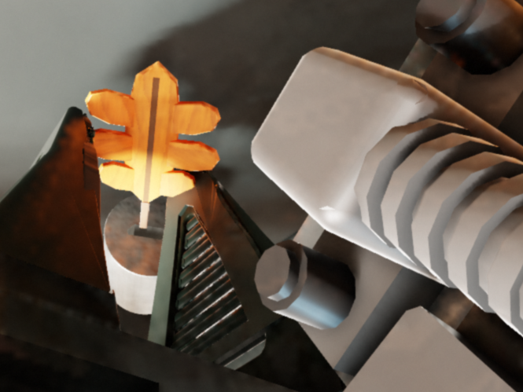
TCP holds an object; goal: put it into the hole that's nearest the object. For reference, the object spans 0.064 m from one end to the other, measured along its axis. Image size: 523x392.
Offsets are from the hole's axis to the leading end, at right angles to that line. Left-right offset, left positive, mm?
2 mm
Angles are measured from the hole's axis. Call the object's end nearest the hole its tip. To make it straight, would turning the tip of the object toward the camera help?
No
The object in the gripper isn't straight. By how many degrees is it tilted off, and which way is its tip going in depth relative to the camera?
8.7°, tip toward the camera
